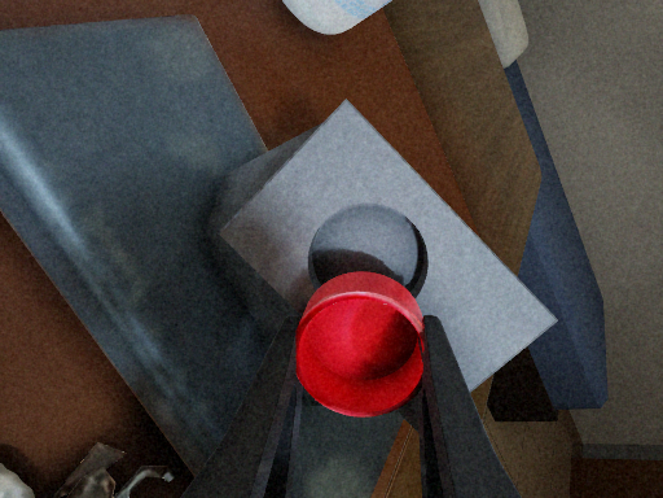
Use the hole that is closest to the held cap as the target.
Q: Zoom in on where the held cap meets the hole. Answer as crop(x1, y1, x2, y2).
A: crop(220, 128, 590, 498)
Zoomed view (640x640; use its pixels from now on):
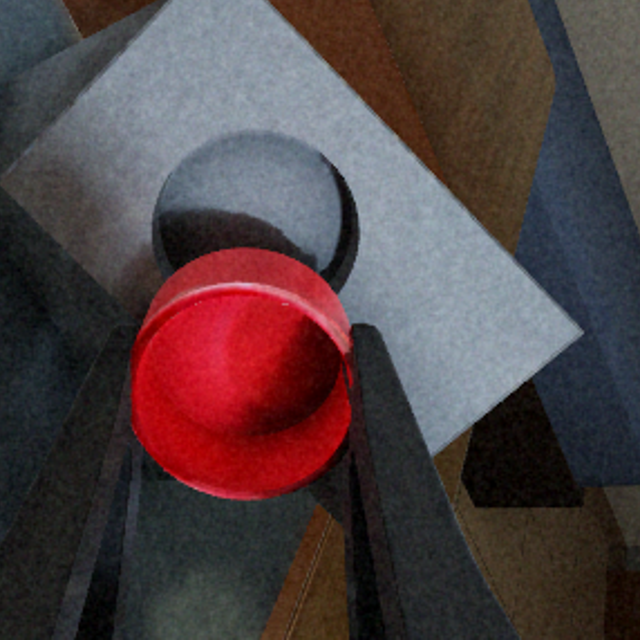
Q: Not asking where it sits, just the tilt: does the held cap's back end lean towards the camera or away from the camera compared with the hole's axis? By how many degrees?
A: Away, 6°
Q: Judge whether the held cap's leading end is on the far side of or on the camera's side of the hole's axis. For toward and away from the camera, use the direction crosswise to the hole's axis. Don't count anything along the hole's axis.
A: Far side
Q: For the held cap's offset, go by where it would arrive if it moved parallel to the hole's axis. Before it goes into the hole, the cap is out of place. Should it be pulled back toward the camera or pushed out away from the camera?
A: Pulled back
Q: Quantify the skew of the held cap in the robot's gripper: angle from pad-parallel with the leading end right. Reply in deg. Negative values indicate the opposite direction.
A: 0
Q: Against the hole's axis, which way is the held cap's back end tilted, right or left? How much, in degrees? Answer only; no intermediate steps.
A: 0°
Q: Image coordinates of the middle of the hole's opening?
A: (254, 234)
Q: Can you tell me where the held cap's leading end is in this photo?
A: (246, 344)
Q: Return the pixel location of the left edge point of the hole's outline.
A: (151, 229)
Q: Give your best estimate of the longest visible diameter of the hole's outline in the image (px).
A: 208 px
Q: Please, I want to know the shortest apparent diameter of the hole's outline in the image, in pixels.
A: 203 px
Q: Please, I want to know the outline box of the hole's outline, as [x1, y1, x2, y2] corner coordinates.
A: [151, 130, 359, 333]
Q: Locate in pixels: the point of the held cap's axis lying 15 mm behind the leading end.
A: (242, 395)
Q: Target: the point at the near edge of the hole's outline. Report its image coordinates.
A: (258, 129)
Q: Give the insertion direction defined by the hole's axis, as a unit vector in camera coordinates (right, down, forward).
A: [0.09, -0.18, 0.98]
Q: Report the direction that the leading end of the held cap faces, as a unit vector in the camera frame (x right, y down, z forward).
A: [0.10, -0.27, 0.96]
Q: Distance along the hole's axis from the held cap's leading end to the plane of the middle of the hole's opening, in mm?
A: Hard to tell when looking along the axis: about 0 to 9 mm. A side view would settle it.
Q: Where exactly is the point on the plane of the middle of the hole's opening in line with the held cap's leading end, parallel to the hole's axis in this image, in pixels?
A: (246, 330)
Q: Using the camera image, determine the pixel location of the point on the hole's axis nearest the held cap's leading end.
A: (254, 243)
